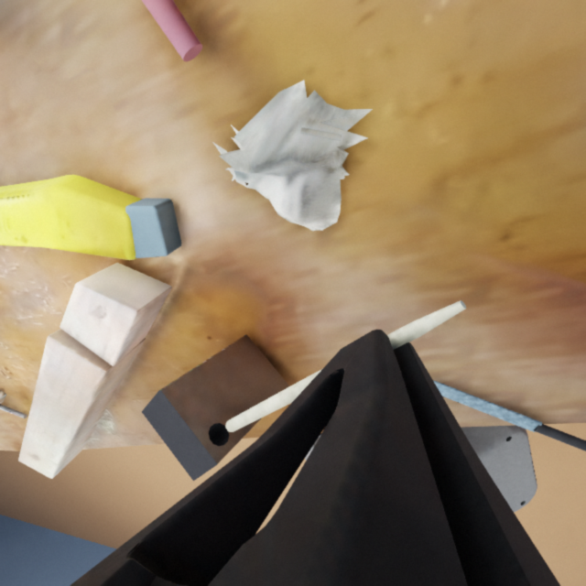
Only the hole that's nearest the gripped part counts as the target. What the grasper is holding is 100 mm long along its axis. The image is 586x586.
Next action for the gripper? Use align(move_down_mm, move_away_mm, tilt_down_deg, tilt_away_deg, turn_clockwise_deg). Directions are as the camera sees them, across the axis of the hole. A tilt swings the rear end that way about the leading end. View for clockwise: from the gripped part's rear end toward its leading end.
align(-0.3, -0.2, -6, 3, 0)
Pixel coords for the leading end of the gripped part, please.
(230, 425)
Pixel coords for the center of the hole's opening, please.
(219, 434)
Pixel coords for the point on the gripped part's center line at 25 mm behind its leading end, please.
(266, 407)
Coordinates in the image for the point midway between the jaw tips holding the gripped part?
(375, 346)
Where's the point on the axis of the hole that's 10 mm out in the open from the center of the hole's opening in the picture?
(230, 425)
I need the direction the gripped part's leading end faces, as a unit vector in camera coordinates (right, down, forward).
[-0.61, 0.50, 0.62]
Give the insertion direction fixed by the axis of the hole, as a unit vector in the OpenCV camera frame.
[-0.58, 0.60, 0.55]
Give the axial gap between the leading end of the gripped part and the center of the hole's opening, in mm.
9.5
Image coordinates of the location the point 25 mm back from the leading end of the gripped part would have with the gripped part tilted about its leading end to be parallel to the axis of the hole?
(264, 399)
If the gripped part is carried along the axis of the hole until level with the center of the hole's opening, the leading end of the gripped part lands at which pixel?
(219, 434)
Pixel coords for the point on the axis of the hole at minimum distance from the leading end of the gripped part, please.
(230, 425)
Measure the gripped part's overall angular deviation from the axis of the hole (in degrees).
7
